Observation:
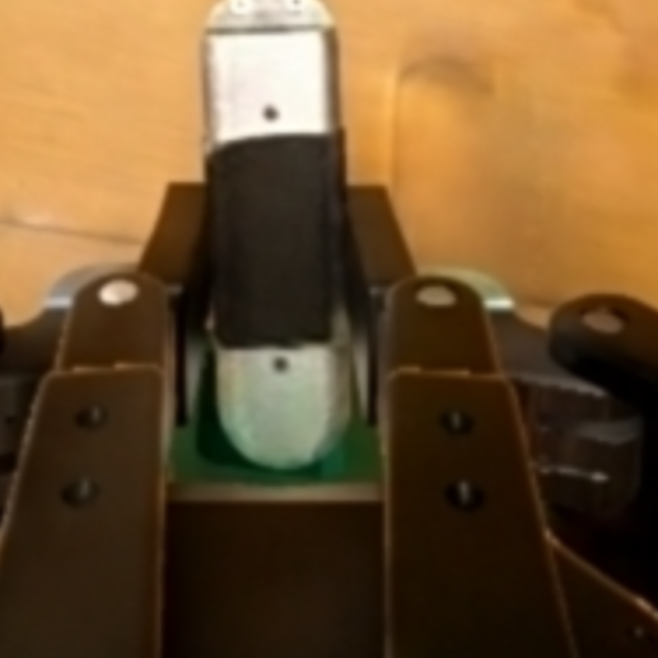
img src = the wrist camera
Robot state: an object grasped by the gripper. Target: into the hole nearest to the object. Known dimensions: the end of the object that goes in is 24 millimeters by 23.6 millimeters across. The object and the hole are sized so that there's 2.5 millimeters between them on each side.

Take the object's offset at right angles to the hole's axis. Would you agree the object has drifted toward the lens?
Yes
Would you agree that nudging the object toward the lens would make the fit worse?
Yes
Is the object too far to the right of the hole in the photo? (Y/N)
Y
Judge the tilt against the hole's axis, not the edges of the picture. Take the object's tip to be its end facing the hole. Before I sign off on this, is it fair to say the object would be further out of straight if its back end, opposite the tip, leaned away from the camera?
Yes
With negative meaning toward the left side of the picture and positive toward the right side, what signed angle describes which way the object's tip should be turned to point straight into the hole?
-14°
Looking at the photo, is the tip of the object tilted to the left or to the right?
To the right.
